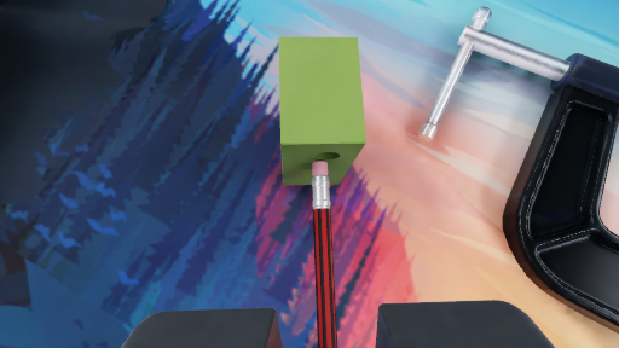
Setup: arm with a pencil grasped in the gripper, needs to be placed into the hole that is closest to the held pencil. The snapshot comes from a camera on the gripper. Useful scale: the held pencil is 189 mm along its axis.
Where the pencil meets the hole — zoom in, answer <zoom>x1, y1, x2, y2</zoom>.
<zoom>250, 150, 380, 280</zoom>
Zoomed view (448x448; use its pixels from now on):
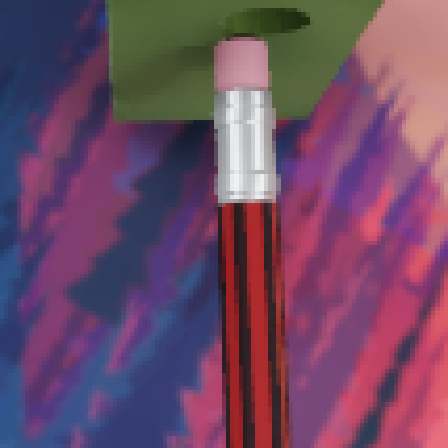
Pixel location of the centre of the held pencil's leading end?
(240, 42)
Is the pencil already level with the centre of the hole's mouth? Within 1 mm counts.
yes
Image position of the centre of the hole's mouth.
(265, 22)
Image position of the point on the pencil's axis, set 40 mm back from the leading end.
(253, 343)
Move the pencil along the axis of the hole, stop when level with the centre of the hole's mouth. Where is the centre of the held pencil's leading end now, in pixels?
(240, 36)
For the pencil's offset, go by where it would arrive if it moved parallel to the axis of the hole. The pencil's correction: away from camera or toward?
Toward the camera.
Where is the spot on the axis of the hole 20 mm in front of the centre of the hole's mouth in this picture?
(273, 172)
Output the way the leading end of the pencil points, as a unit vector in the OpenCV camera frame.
[-0.04, -0.98, 0.20]
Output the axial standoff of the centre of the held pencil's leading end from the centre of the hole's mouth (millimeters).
0.9 mm
